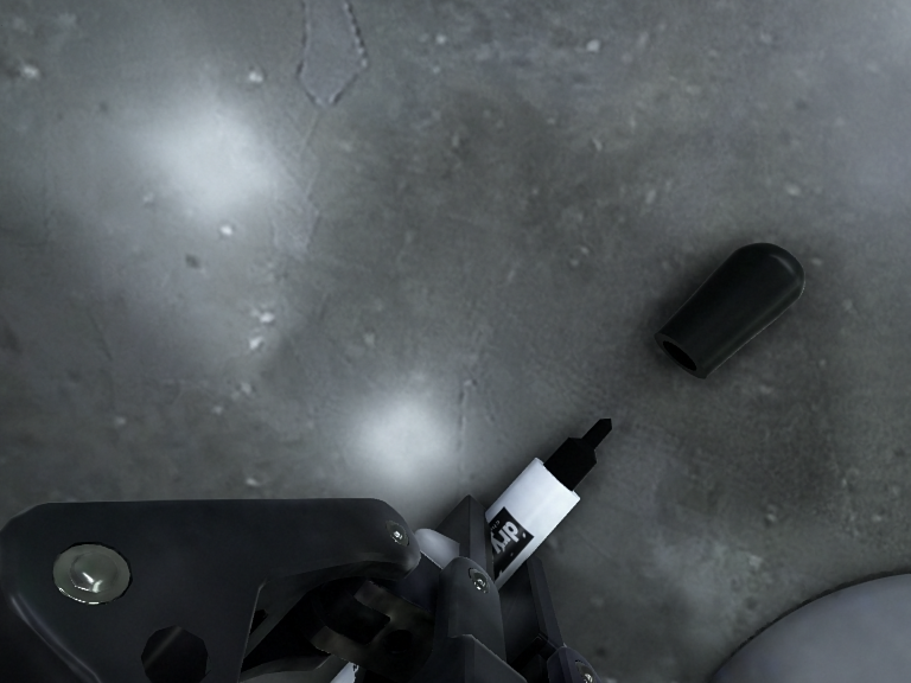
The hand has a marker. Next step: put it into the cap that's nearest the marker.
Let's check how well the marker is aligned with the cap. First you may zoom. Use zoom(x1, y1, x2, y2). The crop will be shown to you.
zoom(510, 310, 770, 570)
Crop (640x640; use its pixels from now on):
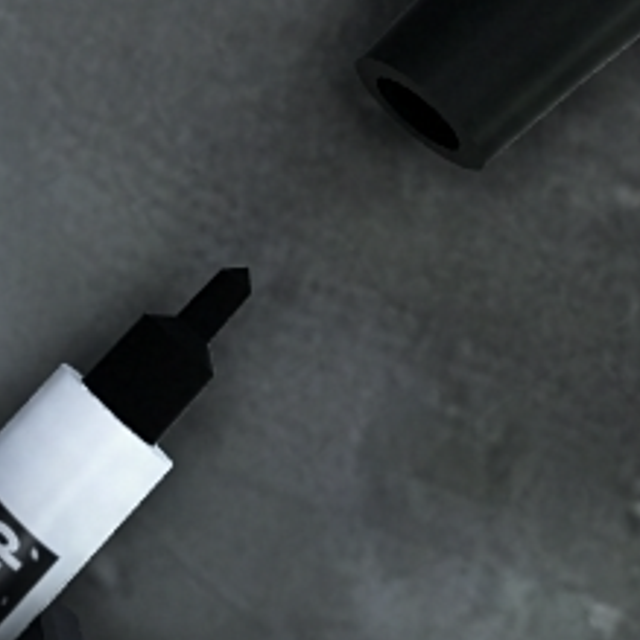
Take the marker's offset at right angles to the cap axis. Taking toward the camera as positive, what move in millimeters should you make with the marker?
2.3 mm
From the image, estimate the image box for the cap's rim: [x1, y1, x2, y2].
[376, 76, 459, 149]
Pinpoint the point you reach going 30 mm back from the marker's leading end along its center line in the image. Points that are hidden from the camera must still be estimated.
(60, 475)
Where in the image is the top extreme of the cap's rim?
(377, 78)
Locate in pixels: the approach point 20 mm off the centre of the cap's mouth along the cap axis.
(276, 245)
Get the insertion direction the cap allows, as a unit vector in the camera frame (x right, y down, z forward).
[0.72, -0.69, -0.02]
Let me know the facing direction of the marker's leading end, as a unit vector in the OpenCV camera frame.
[0.67, -0.74, -0.01]
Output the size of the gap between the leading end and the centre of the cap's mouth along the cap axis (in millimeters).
23.4 mm
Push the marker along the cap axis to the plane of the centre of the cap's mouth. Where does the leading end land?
(410, 115)
